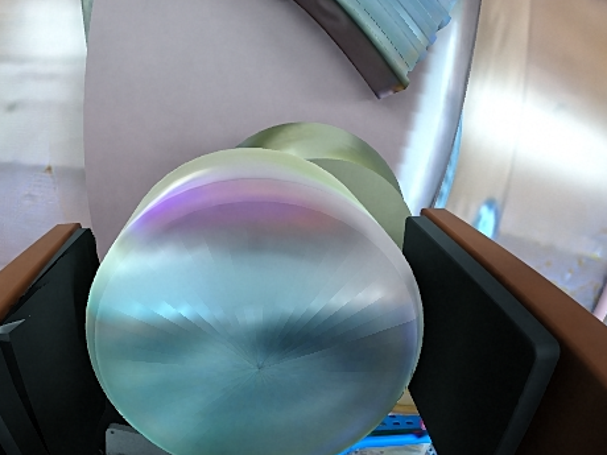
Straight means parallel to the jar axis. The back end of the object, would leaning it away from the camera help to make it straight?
No
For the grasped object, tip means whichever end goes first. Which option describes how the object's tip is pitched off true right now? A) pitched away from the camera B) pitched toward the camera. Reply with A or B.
B
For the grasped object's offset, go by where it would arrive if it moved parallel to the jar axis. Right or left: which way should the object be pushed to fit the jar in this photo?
It should be pushed to the right.
